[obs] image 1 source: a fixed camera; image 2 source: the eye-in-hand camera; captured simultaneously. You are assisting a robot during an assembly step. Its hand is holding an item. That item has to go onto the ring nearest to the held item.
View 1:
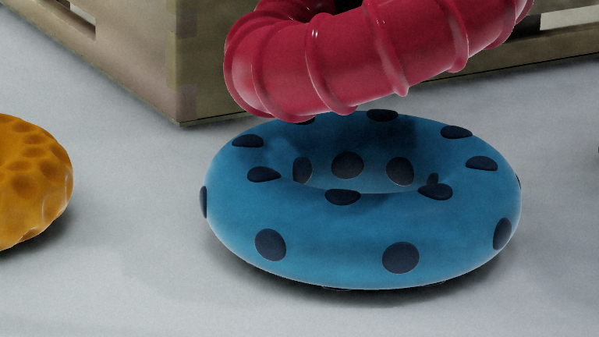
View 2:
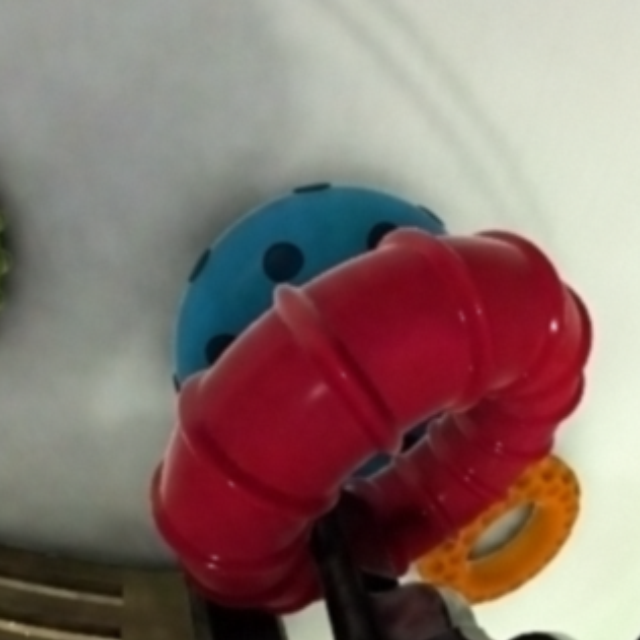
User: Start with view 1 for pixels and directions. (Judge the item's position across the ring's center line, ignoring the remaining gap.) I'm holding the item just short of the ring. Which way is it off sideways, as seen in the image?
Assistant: Right.

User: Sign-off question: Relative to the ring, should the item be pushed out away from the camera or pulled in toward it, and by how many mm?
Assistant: In toward the camera, 3.4 mm

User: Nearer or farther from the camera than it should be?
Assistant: farther

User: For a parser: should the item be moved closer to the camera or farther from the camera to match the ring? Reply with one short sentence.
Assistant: It should be moved closer to the camera.

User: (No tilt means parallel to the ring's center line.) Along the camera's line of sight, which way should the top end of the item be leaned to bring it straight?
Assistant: Toward the camera

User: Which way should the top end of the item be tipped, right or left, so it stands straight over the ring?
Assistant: It should be tipped right.

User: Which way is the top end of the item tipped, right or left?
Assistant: It's tipped left.
